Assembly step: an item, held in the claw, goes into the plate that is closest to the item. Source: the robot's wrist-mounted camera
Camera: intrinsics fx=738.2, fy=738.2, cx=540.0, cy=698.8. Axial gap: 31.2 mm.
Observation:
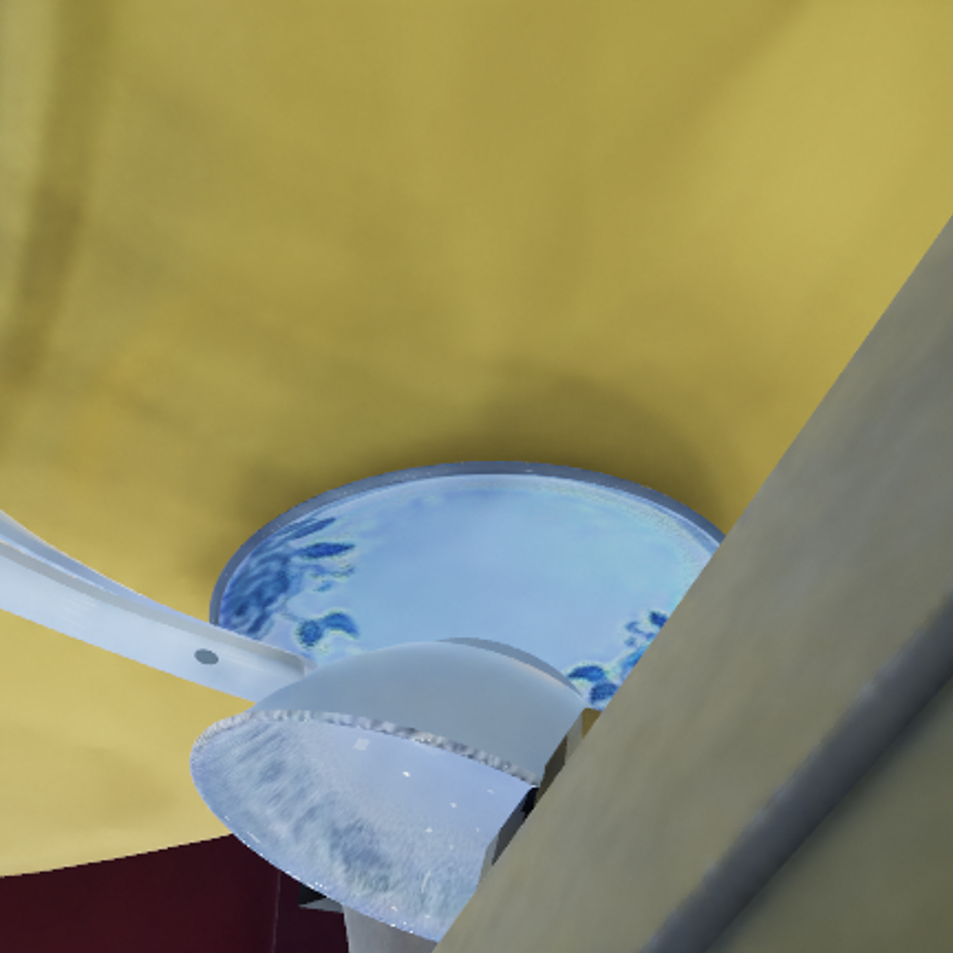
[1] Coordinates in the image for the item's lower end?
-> (497, 702)

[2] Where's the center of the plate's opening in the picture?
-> (490, 658)

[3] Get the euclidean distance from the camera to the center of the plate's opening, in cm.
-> 23.5 cm

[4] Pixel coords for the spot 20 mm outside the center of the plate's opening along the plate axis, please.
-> (492, 715)

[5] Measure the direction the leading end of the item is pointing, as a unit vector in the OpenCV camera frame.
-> [0.27, -0.78, 0.56]

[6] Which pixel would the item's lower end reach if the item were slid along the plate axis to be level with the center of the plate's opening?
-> (493, 602)

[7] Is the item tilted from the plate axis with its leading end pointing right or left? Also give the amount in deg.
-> 20 deg right

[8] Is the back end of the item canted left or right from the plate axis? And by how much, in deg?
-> 20 deg left

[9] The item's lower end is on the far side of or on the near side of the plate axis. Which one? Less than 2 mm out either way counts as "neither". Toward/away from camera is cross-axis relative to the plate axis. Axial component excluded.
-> Near side

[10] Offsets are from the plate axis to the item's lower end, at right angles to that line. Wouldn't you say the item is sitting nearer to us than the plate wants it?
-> Yes

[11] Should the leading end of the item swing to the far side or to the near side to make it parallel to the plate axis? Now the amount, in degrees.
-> 8 deg to the near side

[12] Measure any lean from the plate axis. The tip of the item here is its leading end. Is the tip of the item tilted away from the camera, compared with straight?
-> Yes

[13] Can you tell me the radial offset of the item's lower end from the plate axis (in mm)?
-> 31.0
